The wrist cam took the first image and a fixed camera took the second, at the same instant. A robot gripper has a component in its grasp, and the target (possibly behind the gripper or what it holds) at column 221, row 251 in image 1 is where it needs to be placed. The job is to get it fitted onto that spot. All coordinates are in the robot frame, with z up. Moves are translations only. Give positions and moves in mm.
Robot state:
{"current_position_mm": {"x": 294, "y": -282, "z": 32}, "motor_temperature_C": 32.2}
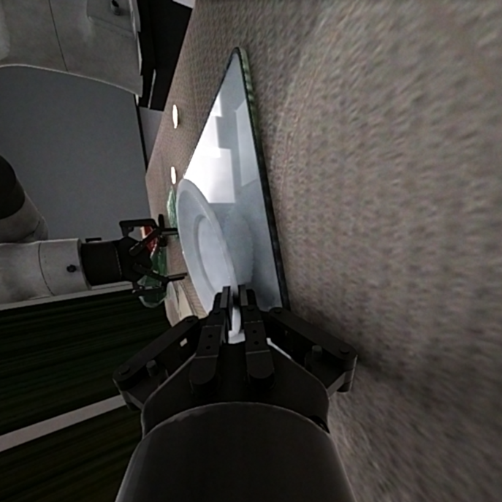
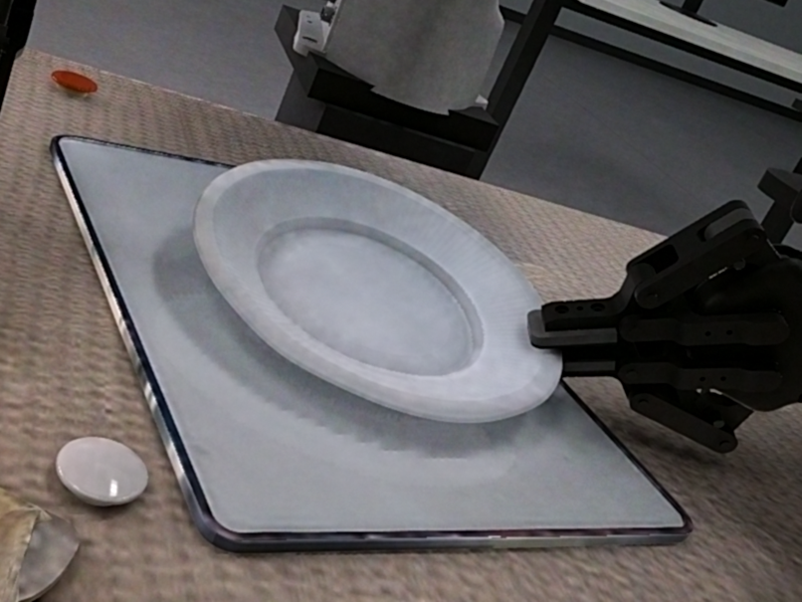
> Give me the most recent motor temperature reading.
32.2 C
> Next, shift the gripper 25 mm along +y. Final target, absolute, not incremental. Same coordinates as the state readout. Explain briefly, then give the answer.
Now at {"x": 294, "y": -282, "z": 32}
Move by {"x": 0, "y": 25, "z": 0}
x: 294 + 0 = 294
y: -282 + 25 = -257
z: 32 + 0 = 32
Answer: {"x": 294, "y": -257, "z": 32}
